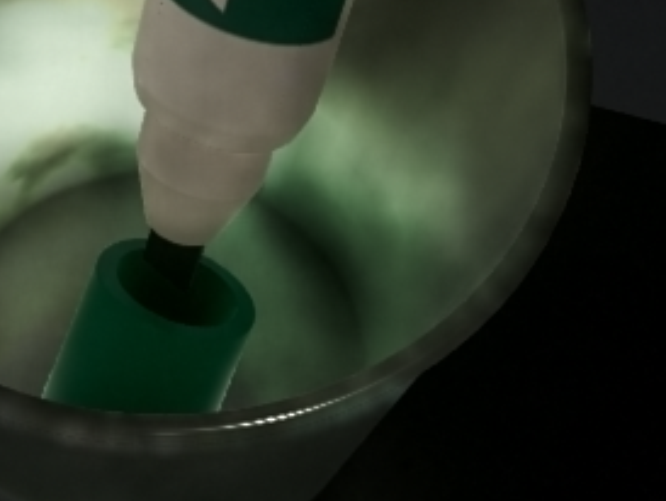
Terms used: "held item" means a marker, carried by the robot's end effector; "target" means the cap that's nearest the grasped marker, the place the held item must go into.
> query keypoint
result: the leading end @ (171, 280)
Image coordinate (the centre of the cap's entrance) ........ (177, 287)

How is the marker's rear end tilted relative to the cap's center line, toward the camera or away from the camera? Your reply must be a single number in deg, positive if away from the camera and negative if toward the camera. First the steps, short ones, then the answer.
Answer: If it were straight, the marker would be seen about 60° from end-on
It's seen about 55° from end-on
Its rear end leans 60 - 55 = 5° toward the camera, so its leading end points away from the camera
Answer: -5

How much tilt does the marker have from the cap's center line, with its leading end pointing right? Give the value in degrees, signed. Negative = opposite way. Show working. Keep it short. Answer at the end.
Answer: Leading end at (171, 280)
20 mm back along its center line: (225, 101)
If it were straight, that would be at (244, 99)
The difference has a component of 16.9 px left
At about 11.36 px/mm, that's 16.9 / 11.36 = 1.5 mm
Its rear end leans asin(1.5 / 20) = 4° that way, so its leading end points right
Answer: 4

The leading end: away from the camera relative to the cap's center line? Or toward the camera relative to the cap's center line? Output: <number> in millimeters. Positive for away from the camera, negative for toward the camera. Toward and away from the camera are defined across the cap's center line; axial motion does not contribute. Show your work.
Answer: Leading end at (171, 280), cap at (177, 287)
Gap along the axis ≈ 1.5 mm
Pushed straight in, it lands at (166, 293)
Its miss has a component of 9.8 px toward the camera
Scale that way ≈ 5.35 px/mm
Offset = 9.8 / 5.35 = 1.8 mm
Answer: -1.8

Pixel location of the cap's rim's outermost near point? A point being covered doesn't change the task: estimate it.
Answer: (164, 318)

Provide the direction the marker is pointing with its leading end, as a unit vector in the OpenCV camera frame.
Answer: [-0.26, 0.68, 0.68]

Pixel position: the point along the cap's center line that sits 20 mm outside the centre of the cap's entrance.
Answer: (249, 108)
